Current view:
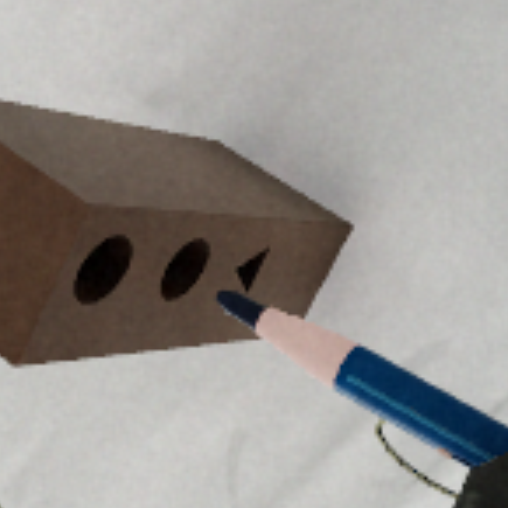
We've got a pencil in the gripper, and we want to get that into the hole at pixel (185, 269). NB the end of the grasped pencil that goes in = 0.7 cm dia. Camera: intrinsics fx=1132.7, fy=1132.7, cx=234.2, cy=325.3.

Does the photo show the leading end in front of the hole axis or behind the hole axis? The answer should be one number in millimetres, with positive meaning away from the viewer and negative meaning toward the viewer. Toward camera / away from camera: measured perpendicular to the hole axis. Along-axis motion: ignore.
-8.1
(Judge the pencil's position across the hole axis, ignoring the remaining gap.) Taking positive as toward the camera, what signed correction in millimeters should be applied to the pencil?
-8.1 mm
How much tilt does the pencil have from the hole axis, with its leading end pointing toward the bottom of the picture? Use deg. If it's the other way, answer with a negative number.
+5
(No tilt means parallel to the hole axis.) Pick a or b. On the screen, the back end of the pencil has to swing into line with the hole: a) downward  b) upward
a
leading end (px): [217, 293]
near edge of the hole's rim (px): [171, 259]
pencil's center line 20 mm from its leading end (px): [338, 362]
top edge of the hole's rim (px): [205, 240]
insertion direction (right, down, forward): [-0.75, -0.53, 0.40]
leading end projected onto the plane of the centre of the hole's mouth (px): [162, 255]
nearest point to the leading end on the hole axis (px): [237, 306]
